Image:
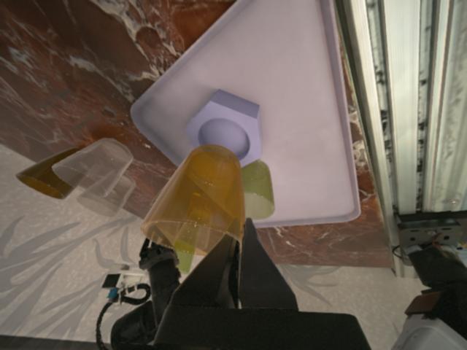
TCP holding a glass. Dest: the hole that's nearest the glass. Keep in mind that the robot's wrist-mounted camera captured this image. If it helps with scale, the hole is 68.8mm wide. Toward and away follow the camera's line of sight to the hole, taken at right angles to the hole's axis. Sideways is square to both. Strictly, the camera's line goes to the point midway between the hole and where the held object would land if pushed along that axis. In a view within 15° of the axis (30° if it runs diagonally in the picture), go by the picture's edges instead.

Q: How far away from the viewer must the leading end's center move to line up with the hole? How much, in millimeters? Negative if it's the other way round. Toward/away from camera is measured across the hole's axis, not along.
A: -8.8
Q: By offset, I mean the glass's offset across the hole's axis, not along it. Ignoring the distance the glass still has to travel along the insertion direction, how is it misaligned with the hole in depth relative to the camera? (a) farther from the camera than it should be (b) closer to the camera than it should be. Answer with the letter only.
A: a
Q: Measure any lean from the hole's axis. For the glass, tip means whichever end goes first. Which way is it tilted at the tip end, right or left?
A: left
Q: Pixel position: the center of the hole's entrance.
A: [223, 143]
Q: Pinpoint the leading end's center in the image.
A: [215, 163]
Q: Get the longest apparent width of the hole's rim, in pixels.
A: 54
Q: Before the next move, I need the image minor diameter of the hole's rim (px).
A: 42
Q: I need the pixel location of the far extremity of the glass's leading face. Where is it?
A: [209, 177]
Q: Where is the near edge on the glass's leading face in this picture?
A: [222, 145]
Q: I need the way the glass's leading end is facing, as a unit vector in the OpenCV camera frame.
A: [0.10, -0.75, 0.65]
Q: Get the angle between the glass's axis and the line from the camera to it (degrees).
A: 46
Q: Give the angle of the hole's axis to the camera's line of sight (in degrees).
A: 38
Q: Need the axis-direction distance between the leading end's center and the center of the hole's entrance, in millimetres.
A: 30.7
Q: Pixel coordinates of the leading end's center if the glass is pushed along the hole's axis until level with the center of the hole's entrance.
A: [221, 148]
